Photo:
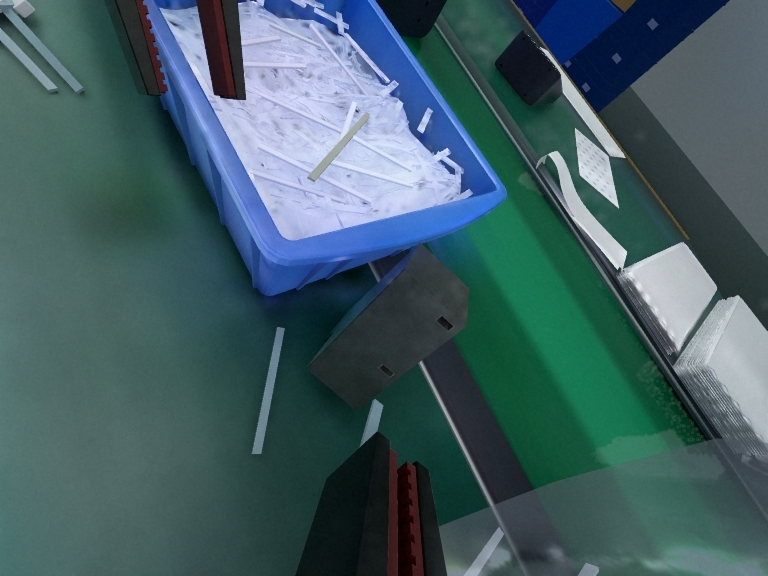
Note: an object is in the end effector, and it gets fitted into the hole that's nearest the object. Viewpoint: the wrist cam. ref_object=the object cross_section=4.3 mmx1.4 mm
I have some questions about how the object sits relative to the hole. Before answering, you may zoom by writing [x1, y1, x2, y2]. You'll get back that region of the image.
[320, 340, 430, 450]
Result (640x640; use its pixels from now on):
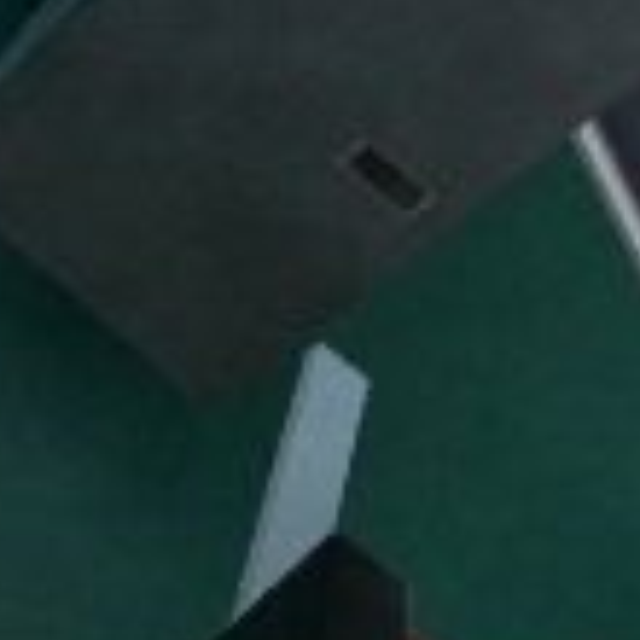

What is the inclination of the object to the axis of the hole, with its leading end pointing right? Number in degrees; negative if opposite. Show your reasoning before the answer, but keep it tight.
Leading end at (337, 366)
10 mm back along its center line: (304, 491)
If it were straight, that would be at (291, 484)
The difference has a component of 14.8 px right
At about 16.5 px/mm, that's 14.8 / 16.5 = 0.9 mm
Its rear end leans asin(0.9 / 10) = 5° that way, so its leading end points left
So: -5

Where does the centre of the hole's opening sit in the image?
(386, 178)

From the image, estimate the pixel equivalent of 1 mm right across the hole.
13.4

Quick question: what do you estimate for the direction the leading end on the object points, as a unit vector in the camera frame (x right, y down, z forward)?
[0.18, -0.44, 0.88]

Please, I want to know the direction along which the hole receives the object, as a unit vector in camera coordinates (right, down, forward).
[0.26, -0.40, 0.88]

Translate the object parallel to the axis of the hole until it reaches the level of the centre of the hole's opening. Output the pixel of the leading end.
(406, 188)

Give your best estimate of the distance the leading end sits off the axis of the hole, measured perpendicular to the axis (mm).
1.7
